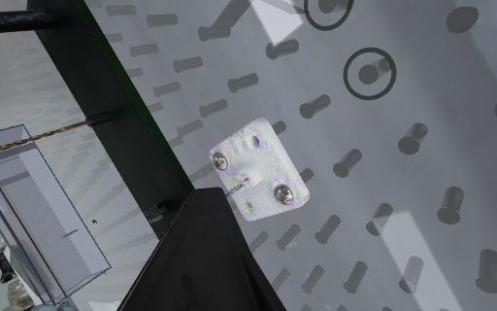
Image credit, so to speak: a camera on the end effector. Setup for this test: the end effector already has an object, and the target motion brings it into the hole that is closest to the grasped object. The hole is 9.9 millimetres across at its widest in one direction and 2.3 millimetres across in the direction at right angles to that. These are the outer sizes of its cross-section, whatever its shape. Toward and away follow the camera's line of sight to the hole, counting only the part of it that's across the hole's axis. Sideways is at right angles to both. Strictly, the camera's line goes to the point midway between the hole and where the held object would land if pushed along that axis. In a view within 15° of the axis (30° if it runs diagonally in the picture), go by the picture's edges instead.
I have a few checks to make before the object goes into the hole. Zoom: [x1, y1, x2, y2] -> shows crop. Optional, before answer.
[180, 160, 280, 260]
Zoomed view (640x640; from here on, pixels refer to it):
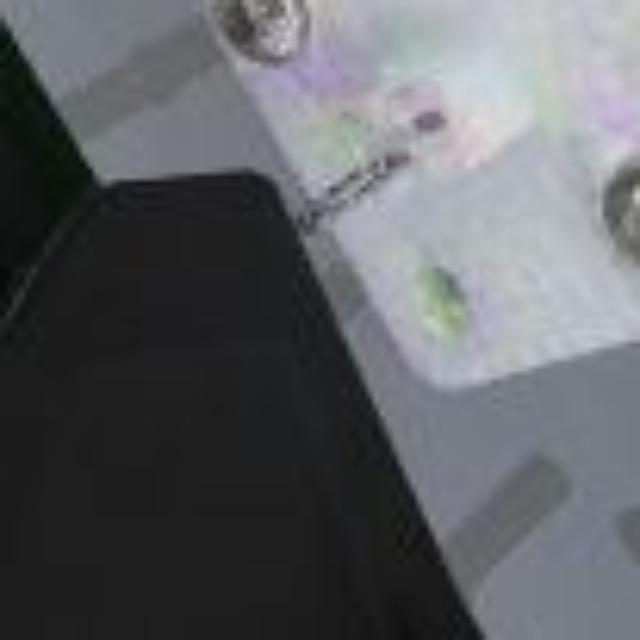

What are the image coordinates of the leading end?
(398, 157)

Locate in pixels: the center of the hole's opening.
(400, 143)

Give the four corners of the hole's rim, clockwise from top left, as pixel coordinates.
(349, 148), (436, 107), (454, 137), (366, 176)

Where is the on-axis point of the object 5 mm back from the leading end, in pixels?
(349, 191)

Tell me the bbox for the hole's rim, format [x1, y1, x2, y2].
[349, 107, 454, 176]

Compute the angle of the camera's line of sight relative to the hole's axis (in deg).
50°

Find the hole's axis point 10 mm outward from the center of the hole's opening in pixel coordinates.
(301, 212)

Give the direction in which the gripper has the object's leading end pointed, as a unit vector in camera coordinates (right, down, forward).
[0.61, -0.37, 0.70]

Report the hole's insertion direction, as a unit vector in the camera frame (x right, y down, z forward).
[0.61, -0.38, 0.70]

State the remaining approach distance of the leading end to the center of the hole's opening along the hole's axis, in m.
0.0009 m

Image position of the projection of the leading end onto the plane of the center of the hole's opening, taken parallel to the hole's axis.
(406, 151)

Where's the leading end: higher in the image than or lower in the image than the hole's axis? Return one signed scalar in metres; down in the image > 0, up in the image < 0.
0.0007

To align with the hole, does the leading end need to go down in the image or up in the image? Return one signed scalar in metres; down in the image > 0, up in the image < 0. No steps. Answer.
-0.0007

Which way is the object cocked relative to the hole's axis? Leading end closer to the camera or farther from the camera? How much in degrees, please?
0°

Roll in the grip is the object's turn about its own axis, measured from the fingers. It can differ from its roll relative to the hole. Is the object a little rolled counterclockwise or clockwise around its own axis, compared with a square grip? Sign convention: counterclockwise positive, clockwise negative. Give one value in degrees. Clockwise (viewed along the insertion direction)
-17

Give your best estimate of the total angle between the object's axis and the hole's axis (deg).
0°

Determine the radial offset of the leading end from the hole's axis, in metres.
0.0007 m
